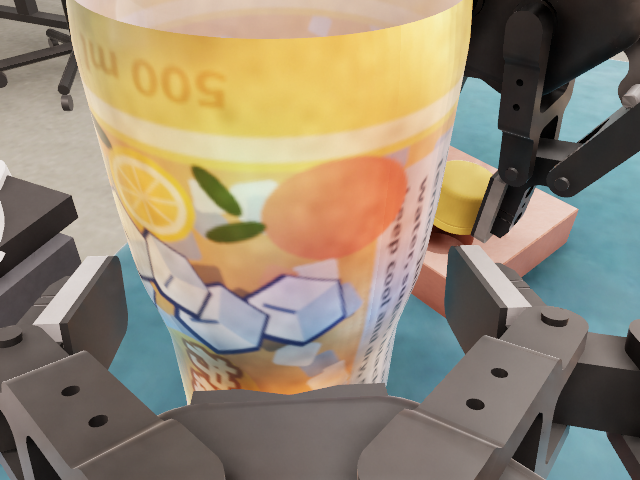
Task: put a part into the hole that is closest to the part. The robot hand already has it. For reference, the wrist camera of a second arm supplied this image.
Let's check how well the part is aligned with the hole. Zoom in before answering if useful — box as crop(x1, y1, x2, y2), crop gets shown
crop(380, 130, 540, 290)
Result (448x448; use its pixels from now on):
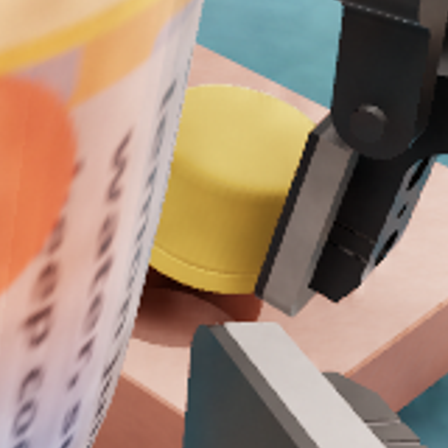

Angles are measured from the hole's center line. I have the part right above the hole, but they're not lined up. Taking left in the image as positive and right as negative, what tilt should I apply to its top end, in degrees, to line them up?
6.2°

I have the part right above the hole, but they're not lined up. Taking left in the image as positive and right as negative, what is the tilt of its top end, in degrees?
-6.2°

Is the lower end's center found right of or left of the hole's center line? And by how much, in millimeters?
Right, 4.6 mm

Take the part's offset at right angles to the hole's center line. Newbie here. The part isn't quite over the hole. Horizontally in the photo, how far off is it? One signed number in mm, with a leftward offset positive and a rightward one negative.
-4.6 mm

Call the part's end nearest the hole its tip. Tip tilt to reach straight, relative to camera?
2.6° toward the camera.

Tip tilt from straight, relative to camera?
2.6° away from the camera.

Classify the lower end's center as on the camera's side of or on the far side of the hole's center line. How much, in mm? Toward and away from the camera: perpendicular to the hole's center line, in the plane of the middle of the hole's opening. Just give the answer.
Camera's side, 2.5 mm
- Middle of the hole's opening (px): x=170, y=289
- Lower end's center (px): x=210, y=231
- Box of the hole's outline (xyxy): [80, 235, 261, 348]
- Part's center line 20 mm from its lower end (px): x=243, y=137
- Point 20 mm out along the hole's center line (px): x=188, y=196
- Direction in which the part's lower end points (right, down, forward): [-0.11, 0.72, 0.69]
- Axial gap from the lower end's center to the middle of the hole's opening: 15.6 mm
